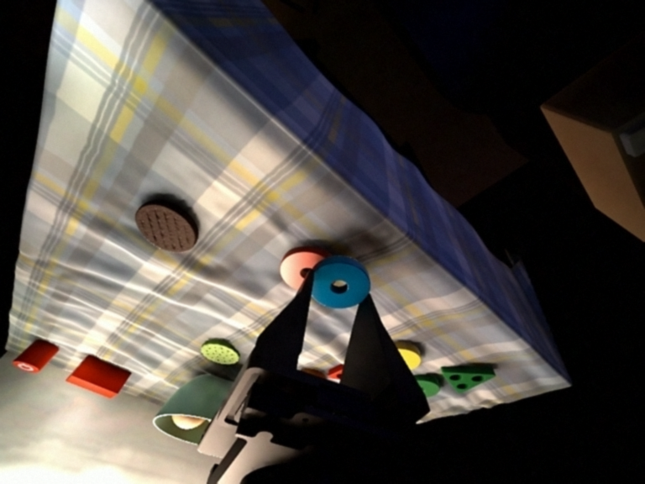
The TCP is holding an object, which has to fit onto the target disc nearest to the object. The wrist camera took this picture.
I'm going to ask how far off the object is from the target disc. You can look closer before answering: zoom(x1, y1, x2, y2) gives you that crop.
zoom(240, 160, 450, 370)
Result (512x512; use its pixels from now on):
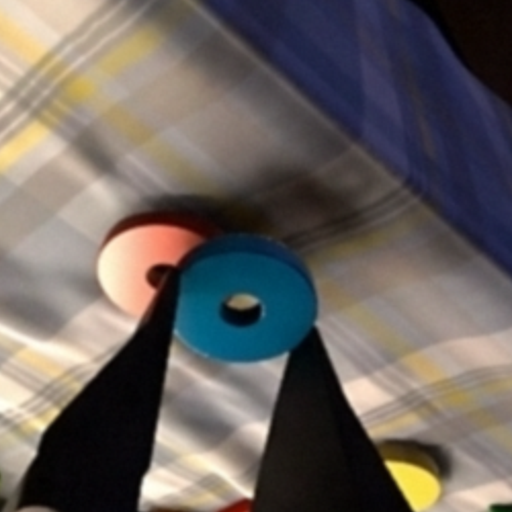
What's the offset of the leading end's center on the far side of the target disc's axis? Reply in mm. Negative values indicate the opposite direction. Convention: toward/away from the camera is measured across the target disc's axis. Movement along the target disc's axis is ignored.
-4.7
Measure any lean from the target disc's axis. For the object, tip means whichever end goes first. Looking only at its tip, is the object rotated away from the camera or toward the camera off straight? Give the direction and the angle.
Away from the camera, 5°
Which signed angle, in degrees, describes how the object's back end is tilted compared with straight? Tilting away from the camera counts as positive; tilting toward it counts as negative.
-5°
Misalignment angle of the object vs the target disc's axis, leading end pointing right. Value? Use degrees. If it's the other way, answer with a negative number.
-2
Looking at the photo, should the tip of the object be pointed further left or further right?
It should be pointed further right.
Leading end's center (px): [241, 292]
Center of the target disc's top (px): [166, 278]
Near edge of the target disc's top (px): [170, 224]
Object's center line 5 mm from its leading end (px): [241, 303]
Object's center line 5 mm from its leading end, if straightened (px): [240, 304]
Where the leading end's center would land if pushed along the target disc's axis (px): [242, 278]
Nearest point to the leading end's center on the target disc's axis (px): [163, 292]
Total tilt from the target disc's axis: 5°
